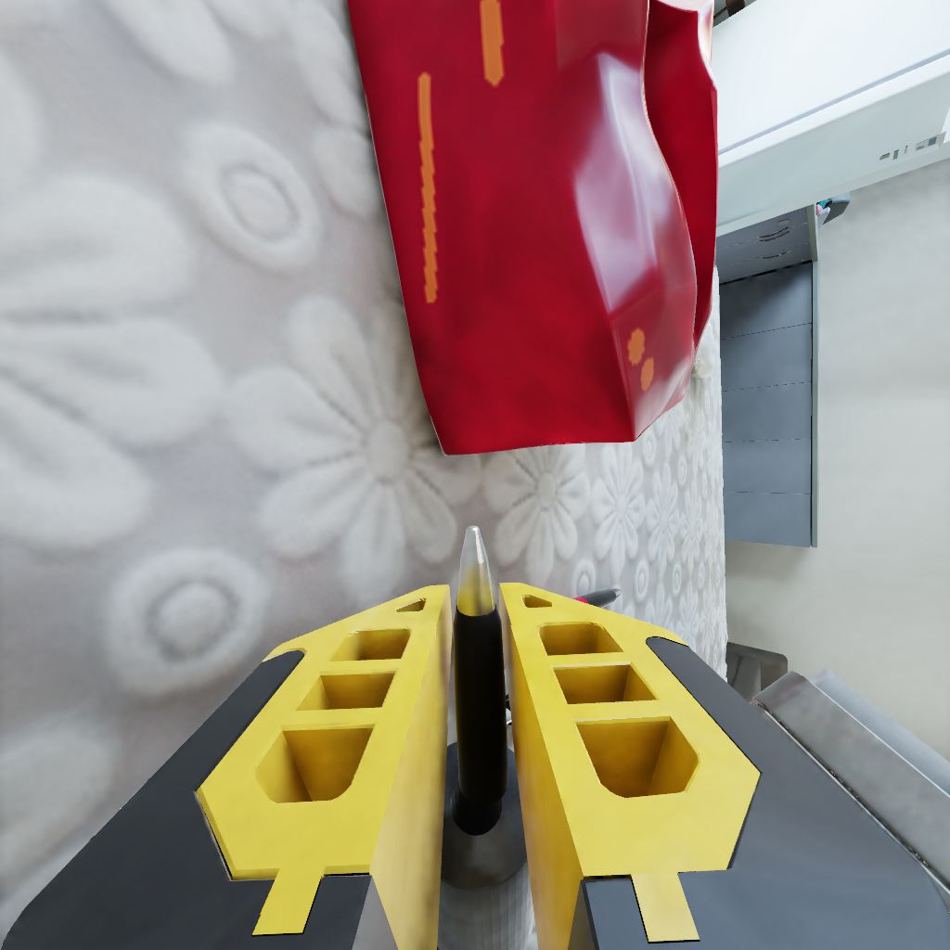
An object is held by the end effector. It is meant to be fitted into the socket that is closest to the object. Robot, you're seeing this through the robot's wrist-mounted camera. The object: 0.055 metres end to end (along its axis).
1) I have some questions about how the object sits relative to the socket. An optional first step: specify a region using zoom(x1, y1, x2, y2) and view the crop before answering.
zoom(320, 560, 650, 890)
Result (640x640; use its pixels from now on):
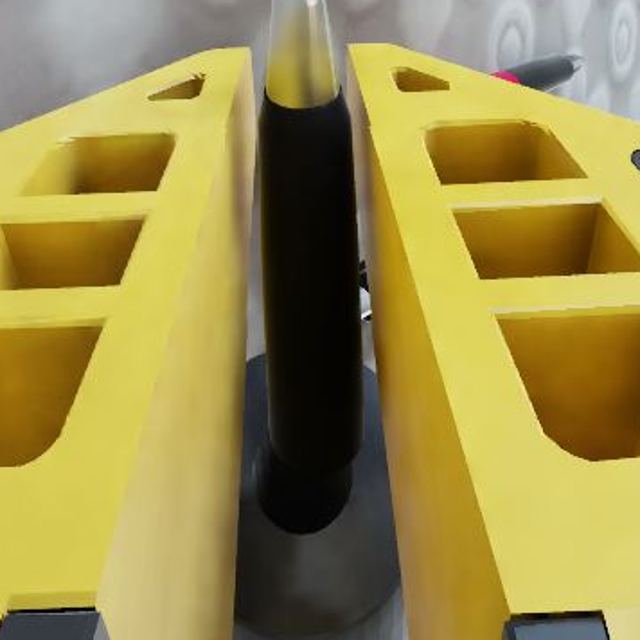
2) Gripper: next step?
Tilt the object's tail end 16.3° toward the camera, pivoting on its leading end. Shift the object 1.9 mm left. Then guide it straight in.
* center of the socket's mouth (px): [301, 471]
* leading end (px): [315, 427]
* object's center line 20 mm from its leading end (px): [309, 264]
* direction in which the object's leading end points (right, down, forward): [0.04, 0.98, 0.19]
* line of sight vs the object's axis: 42.7°
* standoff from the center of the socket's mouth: 9.2 mm
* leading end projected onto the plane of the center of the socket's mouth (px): [318, 472]
